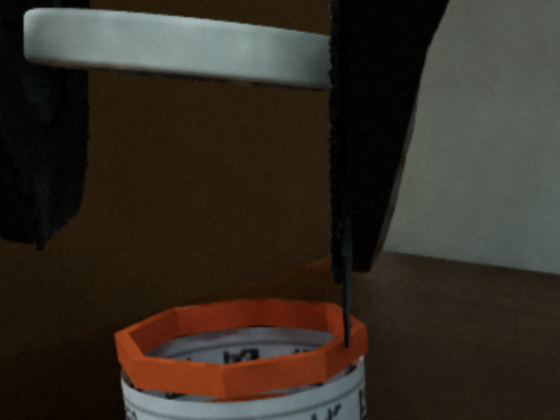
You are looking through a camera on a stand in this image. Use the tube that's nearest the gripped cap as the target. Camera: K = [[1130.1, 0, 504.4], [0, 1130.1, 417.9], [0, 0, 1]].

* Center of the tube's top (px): (241, 329)
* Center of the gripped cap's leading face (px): (199, 79)
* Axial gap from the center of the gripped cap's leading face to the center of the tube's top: 0.0280 m
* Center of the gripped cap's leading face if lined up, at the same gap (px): (216, 77)
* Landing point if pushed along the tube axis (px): (225, 333)
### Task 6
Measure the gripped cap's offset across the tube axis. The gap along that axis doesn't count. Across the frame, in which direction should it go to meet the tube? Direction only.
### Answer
right
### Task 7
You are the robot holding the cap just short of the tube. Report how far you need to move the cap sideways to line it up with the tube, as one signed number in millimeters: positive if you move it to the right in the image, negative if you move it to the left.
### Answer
+1.8 mm
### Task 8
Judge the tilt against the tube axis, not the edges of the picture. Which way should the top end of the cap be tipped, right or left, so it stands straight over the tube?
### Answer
It should be tipped left.
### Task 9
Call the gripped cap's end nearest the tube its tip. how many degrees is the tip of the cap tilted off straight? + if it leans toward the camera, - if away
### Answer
+5°
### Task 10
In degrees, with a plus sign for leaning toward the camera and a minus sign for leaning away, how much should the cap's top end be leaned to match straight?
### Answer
+5°
